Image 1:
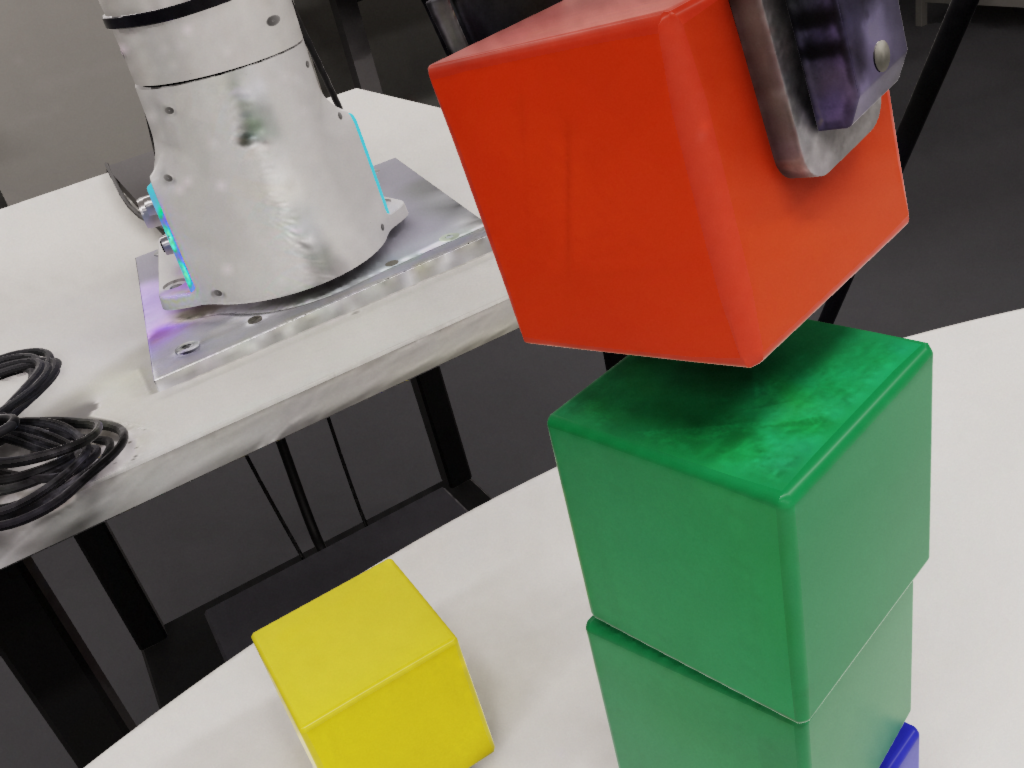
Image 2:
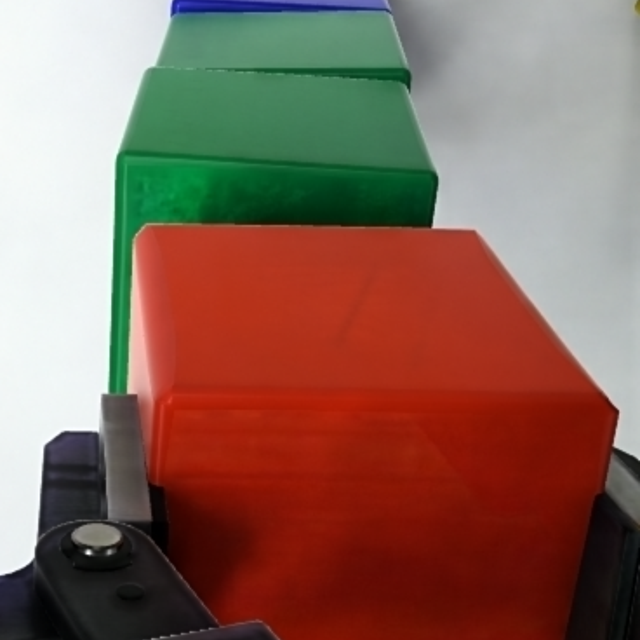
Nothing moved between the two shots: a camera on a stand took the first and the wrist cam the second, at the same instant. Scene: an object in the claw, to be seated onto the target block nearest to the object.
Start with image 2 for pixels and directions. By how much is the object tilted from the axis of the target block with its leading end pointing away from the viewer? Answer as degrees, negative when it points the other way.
0.8

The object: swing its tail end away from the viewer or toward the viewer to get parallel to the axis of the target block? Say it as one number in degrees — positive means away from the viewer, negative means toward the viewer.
0.8

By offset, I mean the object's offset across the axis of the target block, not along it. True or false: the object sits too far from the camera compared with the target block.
True

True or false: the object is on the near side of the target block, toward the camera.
False

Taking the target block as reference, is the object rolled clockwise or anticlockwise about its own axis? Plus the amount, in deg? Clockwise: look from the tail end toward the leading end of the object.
0.0°

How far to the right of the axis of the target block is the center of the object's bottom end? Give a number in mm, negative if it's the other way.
4.5

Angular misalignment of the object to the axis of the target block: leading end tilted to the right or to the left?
Left
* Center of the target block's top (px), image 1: (734, 379)
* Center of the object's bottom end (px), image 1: (711, 286)
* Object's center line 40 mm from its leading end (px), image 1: (649, 56)
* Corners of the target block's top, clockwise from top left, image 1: (540, 417), (699, 294), (936, 340), (785, 502)
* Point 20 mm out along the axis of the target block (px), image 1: (723, 277)
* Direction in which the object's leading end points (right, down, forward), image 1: [0.33, 0.85, 0.42]
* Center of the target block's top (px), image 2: (263, 309)
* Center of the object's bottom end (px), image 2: (294, 378)
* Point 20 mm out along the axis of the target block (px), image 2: (263, 370)
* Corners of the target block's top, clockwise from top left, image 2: (116, 152), (442, 173), (400, 456), (106, 430)
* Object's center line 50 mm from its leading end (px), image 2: (366, 588)
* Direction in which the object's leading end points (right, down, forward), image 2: [-0.01, -0.39, 0.92]
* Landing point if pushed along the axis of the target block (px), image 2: (292, 329)
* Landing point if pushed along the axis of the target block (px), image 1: (720, 365)

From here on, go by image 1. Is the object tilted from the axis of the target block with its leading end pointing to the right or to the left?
Right

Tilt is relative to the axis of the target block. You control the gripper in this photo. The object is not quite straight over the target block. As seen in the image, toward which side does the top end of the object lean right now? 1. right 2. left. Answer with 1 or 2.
2

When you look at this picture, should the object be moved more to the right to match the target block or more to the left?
right
